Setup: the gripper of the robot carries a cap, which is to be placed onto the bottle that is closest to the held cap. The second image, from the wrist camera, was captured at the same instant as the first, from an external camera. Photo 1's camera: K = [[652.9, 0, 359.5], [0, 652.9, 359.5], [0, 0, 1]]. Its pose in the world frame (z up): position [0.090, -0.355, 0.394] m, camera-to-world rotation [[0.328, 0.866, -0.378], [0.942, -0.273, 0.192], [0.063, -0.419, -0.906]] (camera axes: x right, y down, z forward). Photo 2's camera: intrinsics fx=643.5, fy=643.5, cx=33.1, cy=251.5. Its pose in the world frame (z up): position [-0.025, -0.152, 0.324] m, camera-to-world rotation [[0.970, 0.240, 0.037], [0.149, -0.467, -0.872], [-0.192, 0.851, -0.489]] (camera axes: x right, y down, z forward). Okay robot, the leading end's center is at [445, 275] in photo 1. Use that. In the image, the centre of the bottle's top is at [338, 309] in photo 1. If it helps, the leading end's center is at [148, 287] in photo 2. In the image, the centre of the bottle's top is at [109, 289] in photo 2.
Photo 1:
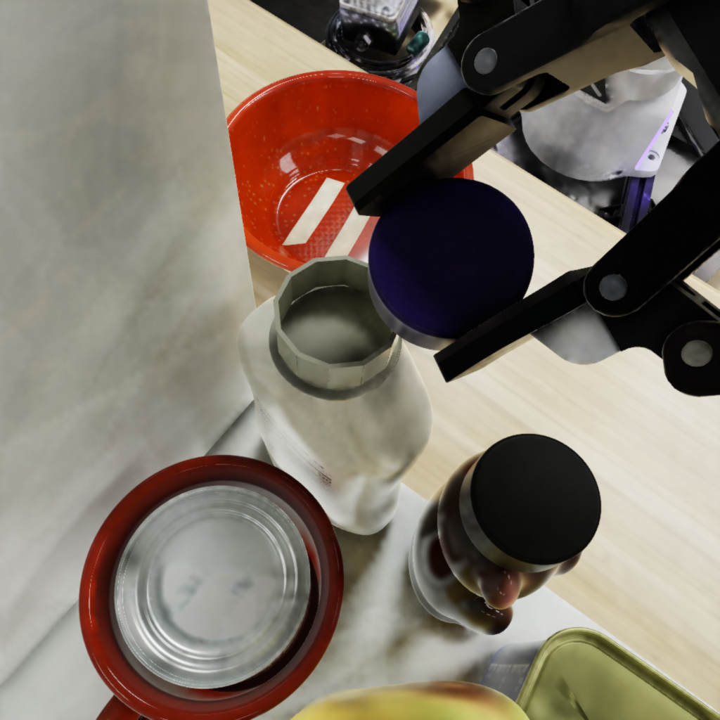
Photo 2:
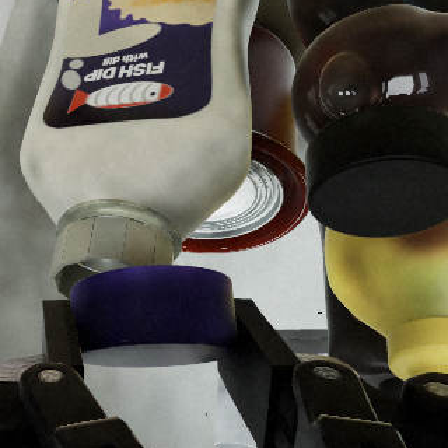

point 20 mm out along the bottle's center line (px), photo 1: [341, 270]
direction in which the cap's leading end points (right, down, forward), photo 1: [0.04, 0.15, 0.99]
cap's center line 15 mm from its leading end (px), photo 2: [152, 346]
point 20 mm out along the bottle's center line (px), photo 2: [99, 351]
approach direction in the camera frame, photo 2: [0.19, -0.85, 0.49]
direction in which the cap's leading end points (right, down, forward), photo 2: [-0.01, -0.95, 0.30]
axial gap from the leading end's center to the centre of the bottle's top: 11.5 mm
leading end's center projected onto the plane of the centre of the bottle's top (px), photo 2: [152, 248]
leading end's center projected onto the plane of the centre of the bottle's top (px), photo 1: [437, 296]
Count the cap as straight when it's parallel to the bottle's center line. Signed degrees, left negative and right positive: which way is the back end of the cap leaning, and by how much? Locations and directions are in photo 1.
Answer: -2°
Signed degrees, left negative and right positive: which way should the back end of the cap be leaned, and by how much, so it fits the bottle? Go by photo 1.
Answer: +2°
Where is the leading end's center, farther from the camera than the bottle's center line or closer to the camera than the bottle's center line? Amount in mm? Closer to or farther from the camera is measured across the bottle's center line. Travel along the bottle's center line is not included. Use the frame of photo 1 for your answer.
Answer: farther, 10.4 mm
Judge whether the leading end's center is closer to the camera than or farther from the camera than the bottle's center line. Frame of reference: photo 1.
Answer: farther
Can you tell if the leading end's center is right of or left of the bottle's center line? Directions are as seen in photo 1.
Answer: right
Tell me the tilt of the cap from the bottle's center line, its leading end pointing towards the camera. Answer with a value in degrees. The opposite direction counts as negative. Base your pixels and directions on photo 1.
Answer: -17
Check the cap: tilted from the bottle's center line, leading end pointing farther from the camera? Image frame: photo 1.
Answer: yes
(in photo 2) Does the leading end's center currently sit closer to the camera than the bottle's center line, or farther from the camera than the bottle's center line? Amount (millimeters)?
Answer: closer, 26.7 mm
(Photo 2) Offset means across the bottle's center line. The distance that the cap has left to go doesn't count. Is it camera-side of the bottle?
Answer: Yes.
